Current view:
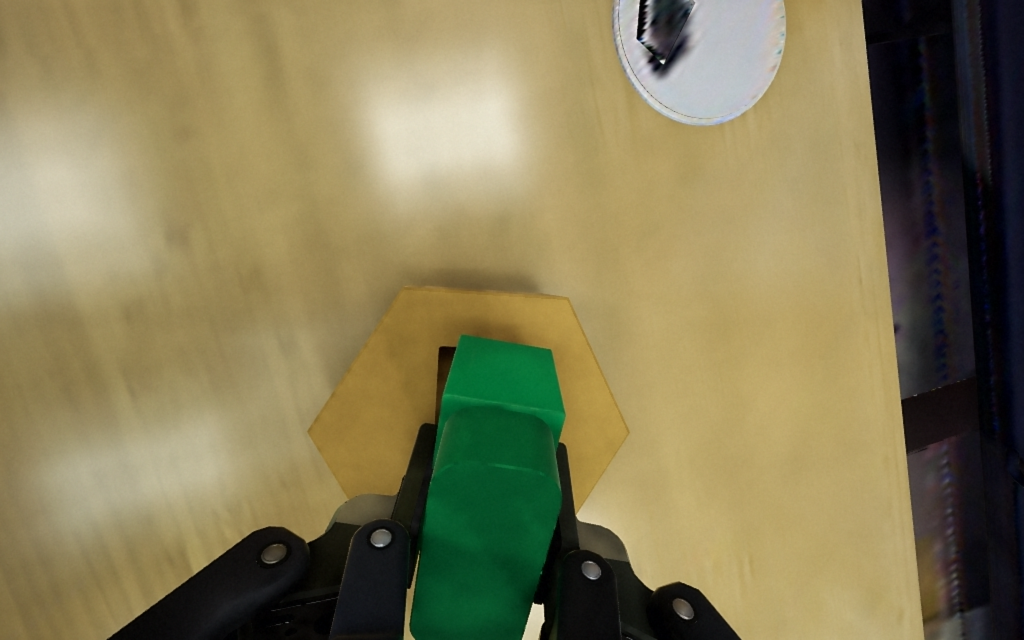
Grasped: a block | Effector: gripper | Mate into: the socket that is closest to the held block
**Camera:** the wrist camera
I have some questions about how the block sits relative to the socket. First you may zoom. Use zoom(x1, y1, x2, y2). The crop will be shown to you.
zoom(190, 200, 630, 640)
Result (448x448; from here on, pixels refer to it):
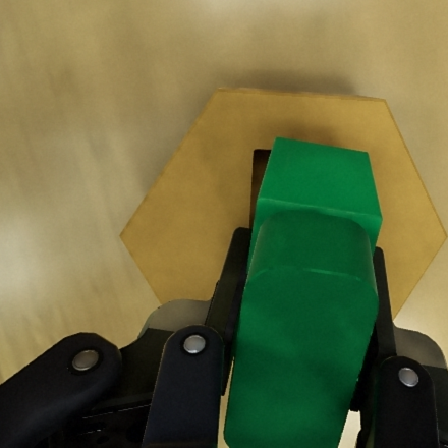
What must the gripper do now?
Swing the block's tail end 14° to the right and 12° toward the viewer, pivoting on its leading end. Turn it 5° anticlockwise, as seen from its tail end. Shift the block 0.0052 m to the left and 0.0081 m away from the viewer. Then guide it straight in.
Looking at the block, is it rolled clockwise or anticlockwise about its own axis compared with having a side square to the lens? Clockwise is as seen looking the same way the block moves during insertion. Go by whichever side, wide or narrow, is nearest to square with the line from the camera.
Clockwise
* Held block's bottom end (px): (306, 224)
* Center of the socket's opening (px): (295, 236)
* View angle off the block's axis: 35°
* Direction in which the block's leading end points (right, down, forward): [0.00, -0.36, 0.93]
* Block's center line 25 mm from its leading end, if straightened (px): (317, 253)
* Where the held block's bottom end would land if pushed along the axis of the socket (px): (302, 212)
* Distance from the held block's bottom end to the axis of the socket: 0.0097 m
